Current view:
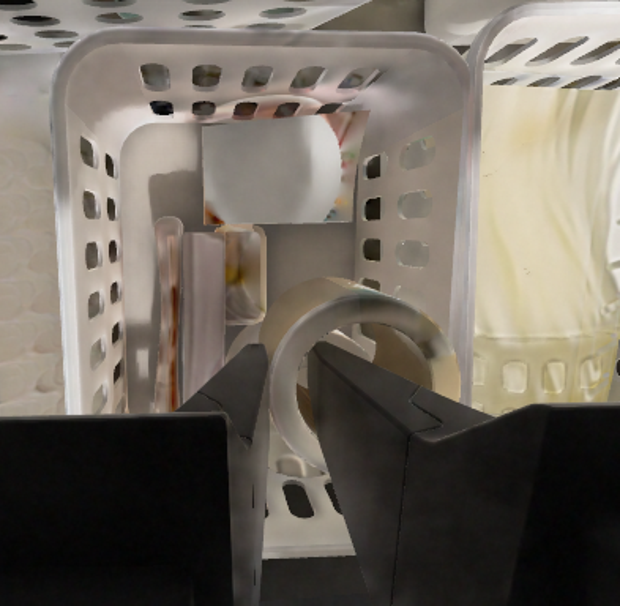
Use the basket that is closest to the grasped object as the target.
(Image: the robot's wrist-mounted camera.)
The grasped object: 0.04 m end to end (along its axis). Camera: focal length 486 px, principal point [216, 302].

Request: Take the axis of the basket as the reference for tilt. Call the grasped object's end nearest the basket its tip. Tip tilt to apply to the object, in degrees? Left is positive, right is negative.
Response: +5°

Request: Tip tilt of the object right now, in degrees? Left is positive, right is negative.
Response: -5°

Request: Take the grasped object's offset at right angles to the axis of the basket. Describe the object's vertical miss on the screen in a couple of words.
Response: Too far down

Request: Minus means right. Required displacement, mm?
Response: 16.2 mm
